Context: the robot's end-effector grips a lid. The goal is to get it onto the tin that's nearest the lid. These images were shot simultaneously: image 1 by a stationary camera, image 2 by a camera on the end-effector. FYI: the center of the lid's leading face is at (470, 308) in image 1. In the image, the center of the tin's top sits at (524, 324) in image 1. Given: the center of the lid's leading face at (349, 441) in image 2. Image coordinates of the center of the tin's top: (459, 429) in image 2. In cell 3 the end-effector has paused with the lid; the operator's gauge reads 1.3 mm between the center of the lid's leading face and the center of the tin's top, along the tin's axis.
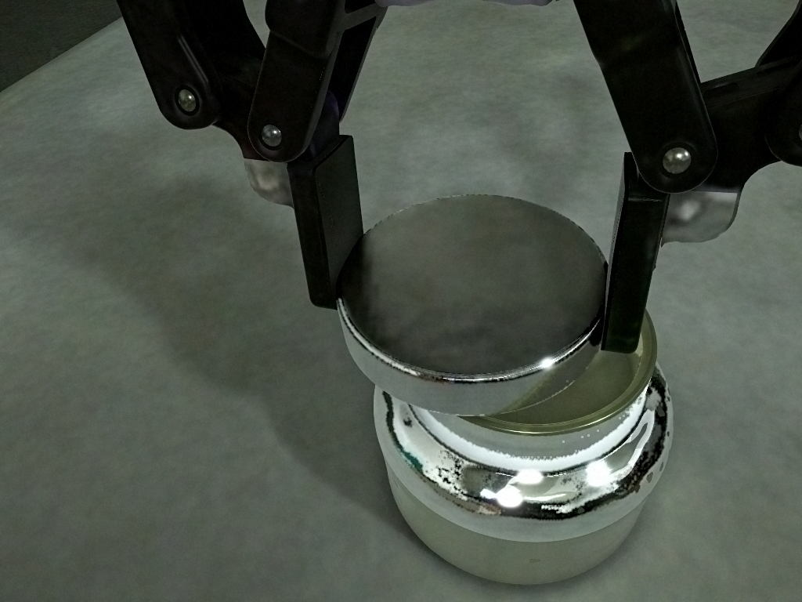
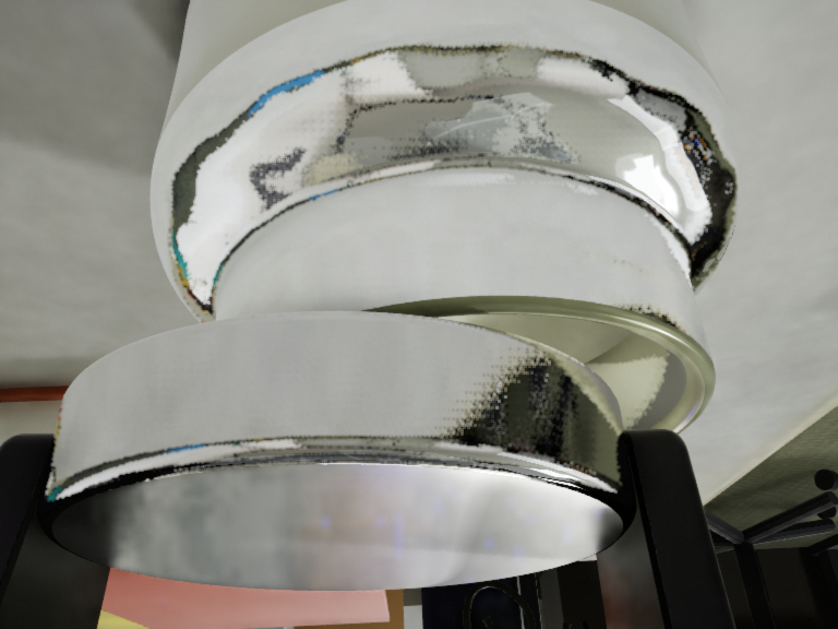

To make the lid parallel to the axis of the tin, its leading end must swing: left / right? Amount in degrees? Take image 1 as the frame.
Left, 1°
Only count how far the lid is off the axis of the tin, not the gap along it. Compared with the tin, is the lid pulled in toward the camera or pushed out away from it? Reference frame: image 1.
Pushed out
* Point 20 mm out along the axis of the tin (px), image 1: (530, 262)
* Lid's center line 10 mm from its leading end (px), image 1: (469, 278)
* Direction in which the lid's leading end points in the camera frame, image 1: [0.10, 0.71, 0.70]
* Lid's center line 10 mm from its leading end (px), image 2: (347, 525)
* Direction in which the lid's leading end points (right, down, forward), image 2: [-0.02, -0.87, 0.49]
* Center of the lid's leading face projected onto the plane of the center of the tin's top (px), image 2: (349, 430)
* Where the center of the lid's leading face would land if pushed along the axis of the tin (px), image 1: (470, 312)
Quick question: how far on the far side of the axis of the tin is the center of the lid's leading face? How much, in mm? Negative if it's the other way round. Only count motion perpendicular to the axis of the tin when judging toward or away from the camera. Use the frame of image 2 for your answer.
-1.3
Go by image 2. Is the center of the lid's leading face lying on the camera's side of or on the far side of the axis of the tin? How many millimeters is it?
Camera's side, 1.3 mm
